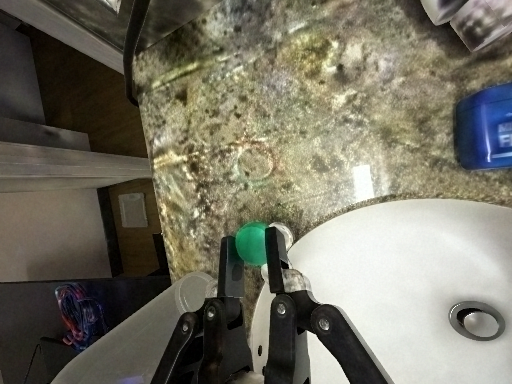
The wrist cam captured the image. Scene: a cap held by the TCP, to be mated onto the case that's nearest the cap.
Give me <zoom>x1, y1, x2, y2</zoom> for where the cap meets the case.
<zoom>210, 180, 310, 280</zoom>
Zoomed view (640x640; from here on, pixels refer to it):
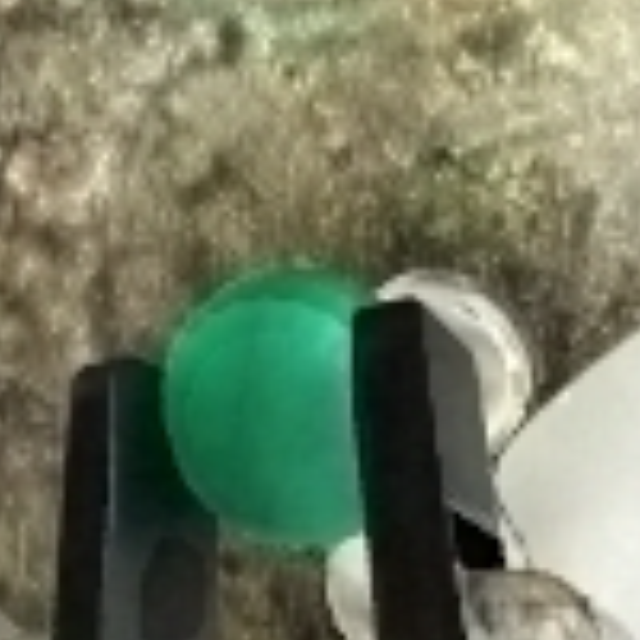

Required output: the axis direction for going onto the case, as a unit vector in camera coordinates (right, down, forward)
[0.34, -0.08, 0.94]

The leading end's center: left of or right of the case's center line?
Left

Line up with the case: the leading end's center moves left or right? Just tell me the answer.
Right

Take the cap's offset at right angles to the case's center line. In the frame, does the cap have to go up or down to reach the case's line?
It has to go down in the frame.

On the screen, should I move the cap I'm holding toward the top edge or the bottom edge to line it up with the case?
bottom

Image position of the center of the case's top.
(430, 383)

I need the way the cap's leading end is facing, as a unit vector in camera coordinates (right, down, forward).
[0.31, -0.10, 0.95]

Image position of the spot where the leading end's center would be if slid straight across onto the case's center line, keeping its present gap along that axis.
(366, 484)

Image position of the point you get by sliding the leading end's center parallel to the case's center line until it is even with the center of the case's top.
(380, 312)

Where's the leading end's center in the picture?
(304, 394)

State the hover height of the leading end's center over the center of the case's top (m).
0.035 m

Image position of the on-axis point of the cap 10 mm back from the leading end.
(277, 428)

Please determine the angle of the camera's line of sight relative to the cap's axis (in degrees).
28°
